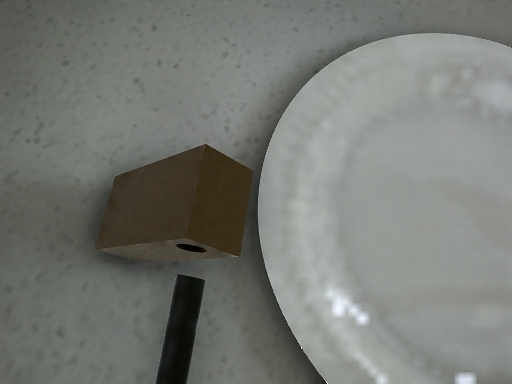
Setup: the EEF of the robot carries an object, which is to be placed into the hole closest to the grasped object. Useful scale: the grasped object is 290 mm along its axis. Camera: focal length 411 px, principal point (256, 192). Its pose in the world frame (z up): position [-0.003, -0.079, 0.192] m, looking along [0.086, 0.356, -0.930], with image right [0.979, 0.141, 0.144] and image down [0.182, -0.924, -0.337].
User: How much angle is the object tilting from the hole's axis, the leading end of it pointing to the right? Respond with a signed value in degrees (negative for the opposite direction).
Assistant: 0
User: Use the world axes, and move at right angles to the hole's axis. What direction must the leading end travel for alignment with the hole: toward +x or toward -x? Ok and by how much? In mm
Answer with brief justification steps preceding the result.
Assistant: Move to the right ≈ -1.8 mm, along [1.00, 0.00, -0.04]
Move further from the camera ≈ 1.2 mm, along [-0.04, 0.00, -1.00]
x: -1.8 × 1.0 + 1.2 × -0.04 = -1.8 mm
Final answer: -x, 1.8 mm
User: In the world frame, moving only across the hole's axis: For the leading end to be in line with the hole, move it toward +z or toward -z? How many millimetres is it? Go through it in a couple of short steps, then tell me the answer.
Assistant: Move to the right ≈ -1.8 mm, along [1.00, 0.00, -0.04]
Move further from the camera ≈ 1.2 mm, along [-0.04, 0.00, -1.00]
z: -1.8 × -0.04 + 1.2 × -1.0 = -1.1 mm
Final answer: -z, 1.1 mm
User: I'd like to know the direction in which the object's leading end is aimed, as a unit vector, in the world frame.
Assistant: [0.01, 0.99, 0.13]
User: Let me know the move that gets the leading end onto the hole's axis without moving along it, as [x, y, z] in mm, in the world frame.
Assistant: [-1.9, 0.0, -1.1]
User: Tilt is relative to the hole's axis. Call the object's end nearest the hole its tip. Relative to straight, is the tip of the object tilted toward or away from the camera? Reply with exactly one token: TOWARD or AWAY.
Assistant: TOWARD
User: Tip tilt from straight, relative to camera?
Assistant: 8° toward the camera.
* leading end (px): (191, 276)
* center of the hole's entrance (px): (191, 248)
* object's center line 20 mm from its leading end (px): (178, 338)
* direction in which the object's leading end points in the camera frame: [0.17, -0.96, 0.23]
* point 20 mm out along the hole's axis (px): (179, 307)
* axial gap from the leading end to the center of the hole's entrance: 9.5 mm
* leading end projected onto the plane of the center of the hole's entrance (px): (196, 248)
